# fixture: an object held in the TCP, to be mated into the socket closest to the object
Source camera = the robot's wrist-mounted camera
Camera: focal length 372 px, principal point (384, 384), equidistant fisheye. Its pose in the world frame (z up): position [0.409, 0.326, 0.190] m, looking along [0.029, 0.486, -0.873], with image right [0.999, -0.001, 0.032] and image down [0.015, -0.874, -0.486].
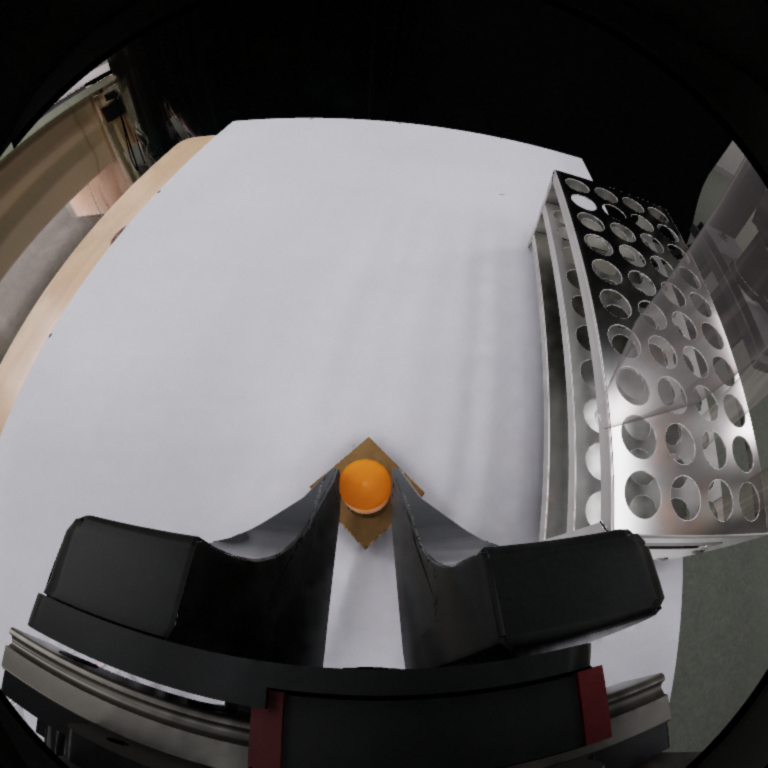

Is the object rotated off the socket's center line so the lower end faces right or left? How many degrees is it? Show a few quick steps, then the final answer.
Lower end at (365, 489)
10 mm back along its center line: (364, 484)
If it were straight, that would be at (365, 483)
The difference has a component of 0.5 px left
At about 2.55 px/mm, that's 0.5 / 2.55 = 0.2 mm
Its tail end leans asin(0.2 / 10) = 1° that way, so its lower end points right
Answer: right, 1°
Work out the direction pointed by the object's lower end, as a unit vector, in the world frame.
[0.02, 0.02, -1.00]
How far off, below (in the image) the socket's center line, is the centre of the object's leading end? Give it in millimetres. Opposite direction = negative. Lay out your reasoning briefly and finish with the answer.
Lower end at (365, 489), socket at (368, 494)
Gap along the axis ≈ 21.0 mm
Pushed straight in, it lands at (366, 499)
Its miss has a component of 4.5 px down in the image
Scale that way ≈ 2.05 px/mm
Offset = 4.5 / 2.05 = 2.2 mm
Answer: 2.2
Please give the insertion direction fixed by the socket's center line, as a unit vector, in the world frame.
[0.00, 0.00, -1.00]
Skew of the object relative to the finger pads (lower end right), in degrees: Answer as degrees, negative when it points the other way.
0
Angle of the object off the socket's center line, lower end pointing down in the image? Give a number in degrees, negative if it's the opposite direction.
-1
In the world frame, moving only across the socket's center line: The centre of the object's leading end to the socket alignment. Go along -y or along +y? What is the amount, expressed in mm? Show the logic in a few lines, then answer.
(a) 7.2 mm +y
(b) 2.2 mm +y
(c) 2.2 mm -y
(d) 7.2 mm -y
Move right ≈ 0.8 mm, along [1.00, 0.00, 0.00]
Move down in the image ≈ -2.2 mm, along [0.00, -1.00, 0.00]
y: 0.8 × 0.0 + -2.2 × -1.0 = 2.2 mm
Answer: b
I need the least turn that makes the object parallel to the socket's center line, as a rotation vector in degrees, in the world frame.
[-1, 1, 0]
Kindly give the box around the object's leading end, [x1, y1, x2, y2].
[340, 465, 390, 514]
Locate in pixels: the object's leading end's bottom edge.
(365, 514)
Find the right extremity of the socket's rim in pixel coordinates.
(392, 494)
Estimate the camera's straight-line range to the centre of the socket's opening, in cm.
17.8 cm
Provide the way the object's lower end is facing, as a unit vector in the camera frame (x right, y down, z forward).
[-0.01, 0.47, 0.88]
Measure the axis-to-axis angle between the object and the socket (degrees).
1°
